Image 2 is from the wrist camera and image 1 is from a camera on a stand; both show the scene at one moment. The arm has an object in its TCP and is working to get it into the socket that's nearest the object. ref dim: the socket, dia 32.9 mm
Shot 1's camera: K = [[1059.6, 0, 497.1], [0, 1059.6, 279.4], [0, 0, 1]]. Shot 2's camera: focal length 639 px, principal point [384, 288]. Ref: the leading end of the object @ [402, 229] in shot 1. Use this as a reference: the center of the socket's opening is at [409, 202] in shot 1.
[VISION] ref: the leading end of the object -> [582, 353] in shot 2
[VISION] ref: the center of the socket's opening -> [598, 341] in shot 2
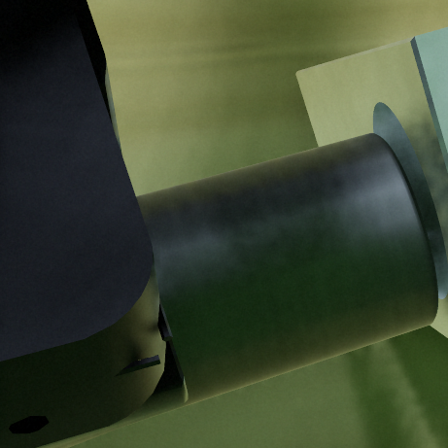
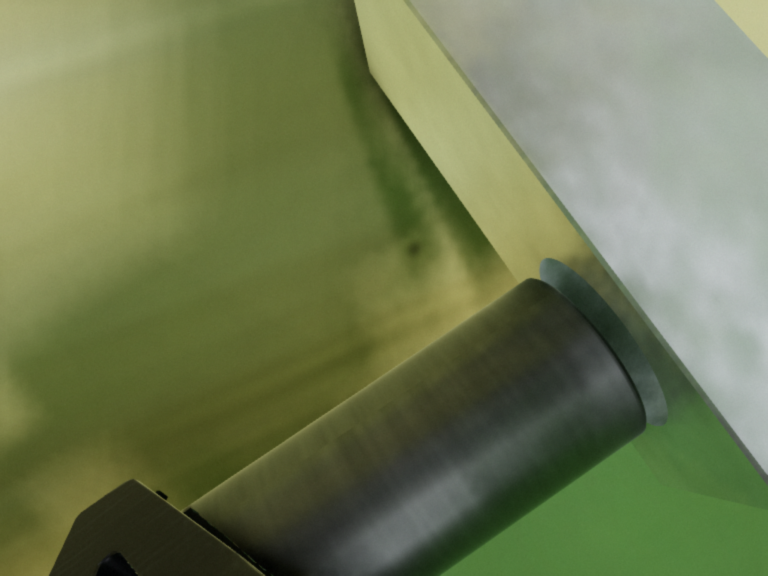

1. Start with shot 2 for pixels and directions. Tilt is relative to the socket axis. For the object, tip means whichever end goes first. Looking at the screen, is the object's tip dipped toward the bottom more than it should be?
No
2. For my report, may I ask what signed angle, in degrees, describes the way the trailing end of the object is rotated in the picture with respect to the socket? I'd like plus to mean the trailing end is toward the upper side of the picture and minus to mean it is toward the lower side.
-1.7°
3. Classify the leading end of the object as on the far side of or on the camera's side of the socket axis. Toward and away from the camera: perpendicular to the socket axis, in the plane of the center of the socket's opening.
Far side
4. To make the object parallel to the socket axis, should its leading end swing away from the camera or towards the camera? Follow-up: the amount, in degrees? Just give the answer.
Towards, 1.7 degrees
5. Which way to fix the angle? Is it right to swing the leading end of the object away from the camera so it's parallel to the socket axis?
No
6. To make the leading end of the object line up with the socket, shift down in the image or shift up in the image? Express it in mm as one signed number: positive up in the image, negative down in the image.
0.3
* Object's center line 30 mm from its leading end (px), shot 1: [217, 284]
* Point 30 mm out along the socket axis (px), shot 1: [226, 261]
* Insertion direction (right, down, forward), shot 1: [0.91, -0.32, 0.26]
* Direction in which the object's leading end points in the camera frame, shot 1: [0.91, -0.30, 0.29]
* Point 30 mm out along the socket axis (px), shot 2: [447, 437]
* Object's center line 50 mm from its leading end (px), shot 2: [340, 519]
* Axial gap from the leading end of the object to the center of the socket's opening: 2.5 mm
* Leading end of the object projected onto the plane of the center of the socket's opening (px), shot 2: [594, 345]
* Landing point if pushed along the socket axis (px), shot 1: [416, 224]
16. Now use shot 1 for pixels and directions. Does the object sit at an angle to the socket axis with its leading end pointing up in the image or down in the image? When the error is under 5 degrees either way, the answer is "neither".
neither
